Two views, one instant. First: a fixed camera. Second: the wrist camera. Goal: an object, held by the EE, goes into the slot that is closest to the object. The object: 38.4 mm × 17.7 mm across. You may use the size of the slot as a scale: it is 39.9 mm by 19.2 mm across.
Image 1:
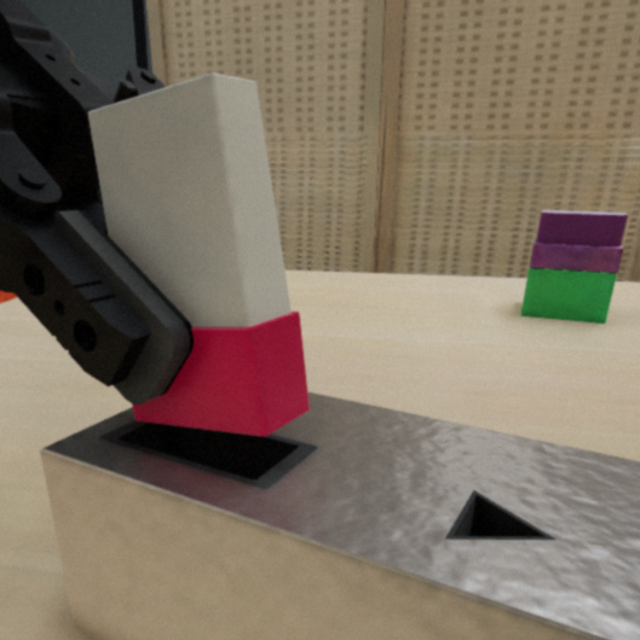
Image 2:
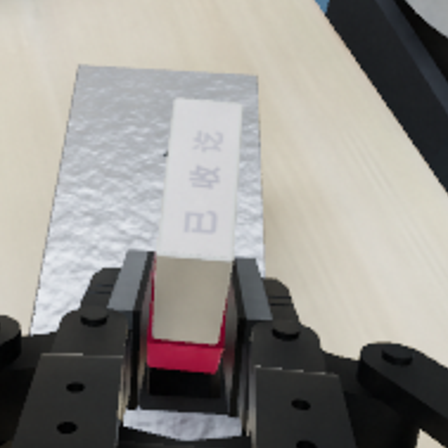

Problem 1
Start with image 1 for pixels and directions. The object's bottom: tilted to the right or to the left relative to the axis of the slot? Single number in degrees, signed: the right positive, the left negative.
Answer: +6

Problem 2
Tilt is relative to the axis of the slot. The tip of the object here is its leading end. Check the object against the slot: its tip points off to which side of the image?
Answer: Right

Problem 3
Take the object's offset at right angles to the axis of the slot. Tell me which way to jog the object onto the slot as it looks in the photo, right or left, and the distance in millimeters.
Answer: Left, 3 millimeters

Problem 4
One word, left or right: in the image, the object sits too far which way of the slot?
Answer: right

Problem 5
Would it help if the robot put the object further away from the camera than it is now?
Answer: Yes

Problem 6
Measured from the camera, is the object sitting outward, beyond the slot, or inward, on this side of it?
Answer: Inward

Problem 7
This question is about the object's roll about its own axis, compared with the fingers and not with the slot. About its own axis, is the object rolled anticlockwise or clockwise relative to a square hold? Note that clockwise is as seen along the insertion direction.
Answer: Clockwise

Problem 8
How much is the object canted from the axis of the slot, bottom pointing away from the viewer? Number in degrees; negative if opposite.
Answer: -6

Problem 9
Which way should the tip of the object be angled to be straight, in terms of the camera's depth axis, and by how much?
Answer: Away from the camera, 6°
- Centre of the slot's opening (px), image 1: [207, 442]
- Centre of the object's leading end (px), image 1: [220, 415]
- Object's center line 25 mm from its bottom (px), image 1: [202, 306]
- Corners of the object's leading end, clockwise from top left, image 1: [133, 421], [184, 398], [311, 410], [265, 437]
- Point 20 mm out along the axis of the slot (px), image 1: [202, 362]
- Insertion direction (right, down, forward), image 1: [0.00, 0.91, 0.42]
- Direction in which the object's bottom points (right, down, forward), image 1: [0.11, 0.93, 0.34]
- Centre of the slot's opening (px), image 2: [186, 326]
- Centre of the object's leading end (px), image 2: [187, 299]
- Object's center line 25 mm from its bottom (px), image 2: [192, 262]
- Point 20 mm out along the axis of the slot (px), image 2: [191, 290]
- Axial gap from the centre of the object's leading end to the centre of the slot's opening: 0.8 cm
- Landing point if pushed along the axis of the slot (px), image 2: [186, 313]
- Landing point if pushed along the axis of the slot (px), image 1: [221, 446]
